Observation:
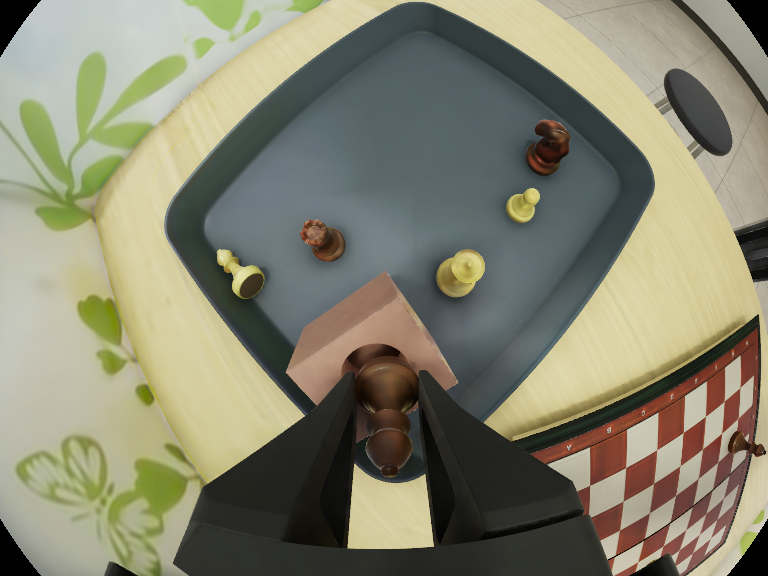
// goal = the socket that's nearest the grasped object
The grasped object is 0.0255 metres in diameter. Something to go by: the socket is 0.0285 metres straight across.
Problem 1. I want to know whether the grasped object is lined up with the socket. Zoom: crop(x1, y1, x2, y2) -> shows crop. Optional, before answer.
crop(270, 330, 470, 530)
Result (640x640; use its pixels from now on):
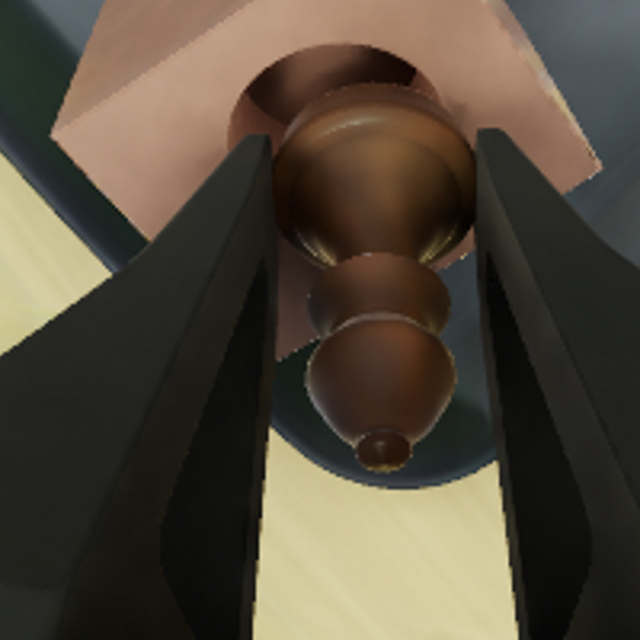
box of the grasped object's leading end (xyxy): [277, 78, 471, 242]
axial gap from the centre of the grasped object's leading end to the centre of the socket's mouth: 3.2 mm
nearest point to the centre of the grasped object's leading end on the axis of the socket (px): [340, 156]
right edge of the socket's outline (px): [449, 126]
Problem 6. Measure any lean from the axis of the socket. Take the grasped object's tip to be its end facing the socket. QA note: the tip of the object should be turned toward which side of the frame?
Left
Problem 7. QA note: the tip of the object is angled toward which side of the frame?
Right
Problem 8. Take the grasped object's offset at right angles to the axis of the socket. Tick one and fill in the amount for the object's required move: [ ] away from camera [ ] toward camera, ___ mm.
Toward camera, 2.0 mm
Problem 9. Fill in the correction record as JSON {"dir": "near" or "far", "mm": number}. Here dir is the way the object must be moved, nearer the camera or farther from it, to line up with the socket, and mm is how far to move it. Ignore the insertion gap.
{"dir": "near", "mm": 2.0}
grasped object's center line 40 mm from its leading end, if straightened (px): [416, 387]
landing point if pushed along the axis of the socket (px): [372, 151]
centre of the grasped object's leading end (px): [374, 164]
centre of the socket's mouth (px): [338, 143]
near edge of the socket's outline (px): [322, 44]
